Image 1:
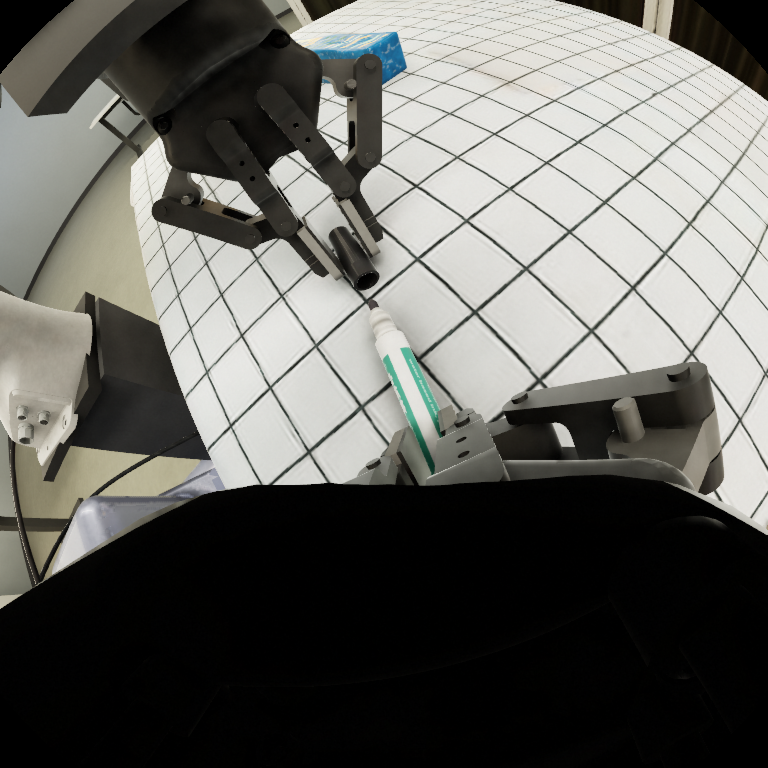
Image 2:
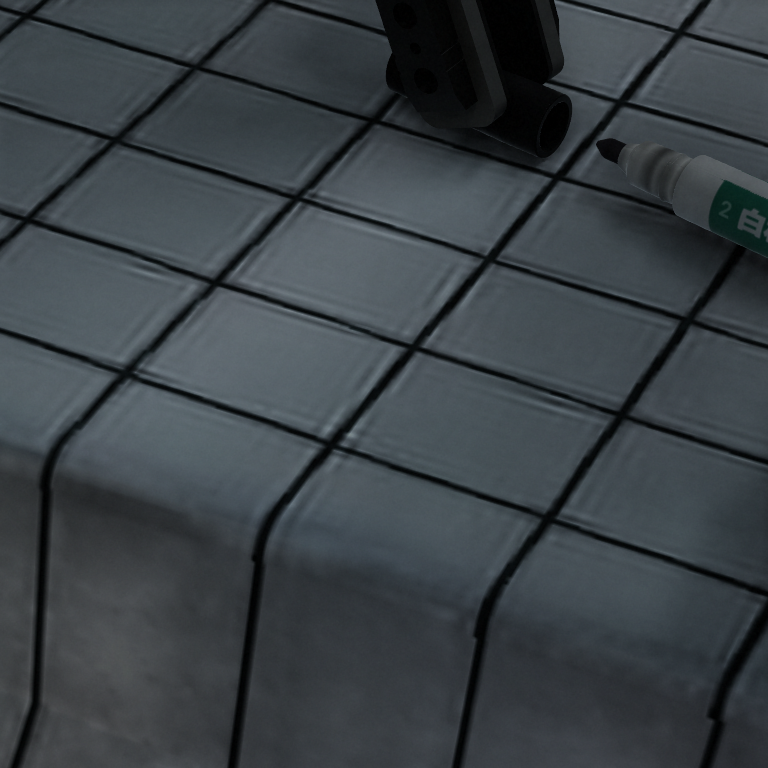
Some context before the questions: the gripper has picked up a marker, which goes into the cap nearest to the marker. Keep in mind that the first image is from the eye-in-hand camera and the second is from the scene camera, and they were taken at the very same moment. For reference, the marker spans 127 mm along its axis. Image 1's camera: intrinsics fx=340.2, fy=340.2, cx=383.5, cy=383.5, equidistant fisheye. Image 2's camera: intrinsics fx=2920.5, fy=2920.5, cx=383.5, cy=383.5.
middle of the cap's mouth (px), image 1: [367, 281]
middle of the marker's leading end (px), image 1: [370, 299]
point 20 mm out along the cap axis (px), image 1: [382, 307]
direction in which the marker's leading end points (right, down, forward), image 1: [-0.37, -0.86, 0.35]
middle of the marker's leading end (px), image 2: [597, 143]
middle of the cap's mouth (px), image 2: [554, 126]
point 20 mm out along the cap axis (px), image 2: [627, 157]
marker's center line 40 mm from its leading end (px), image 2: [743, 209]
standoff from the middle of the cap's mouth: 13.5 mm
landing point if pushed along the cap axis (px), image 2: [547, 122]
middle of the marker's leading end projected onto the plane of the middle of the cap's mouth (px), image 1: [360, 281]
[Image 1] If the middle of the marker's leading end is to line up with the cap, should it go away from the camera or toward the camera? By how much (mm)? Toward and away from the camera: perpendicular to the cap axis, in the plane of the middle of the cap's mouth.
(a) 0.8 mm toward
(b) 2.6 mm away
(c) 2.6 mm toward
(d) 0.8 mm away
b
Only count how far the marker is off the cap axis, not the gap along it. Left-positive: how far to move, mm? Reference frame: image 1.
-3.5 mm
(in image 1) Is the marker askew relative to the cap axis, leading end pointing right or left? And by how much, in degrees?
right, 4 deg
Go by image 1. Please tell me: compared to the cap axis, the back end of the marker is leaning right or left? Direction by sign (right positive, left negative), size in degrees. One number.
-4
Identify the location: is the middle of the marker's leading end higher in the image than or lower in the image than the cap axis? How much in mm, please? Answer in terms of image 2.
higher, 0.4 mm
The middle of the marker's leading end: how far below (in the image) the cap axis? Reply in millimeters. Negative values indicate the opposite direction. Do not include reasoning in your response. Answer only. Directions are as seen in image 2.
-0.4
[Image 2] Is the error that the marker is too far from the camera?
No
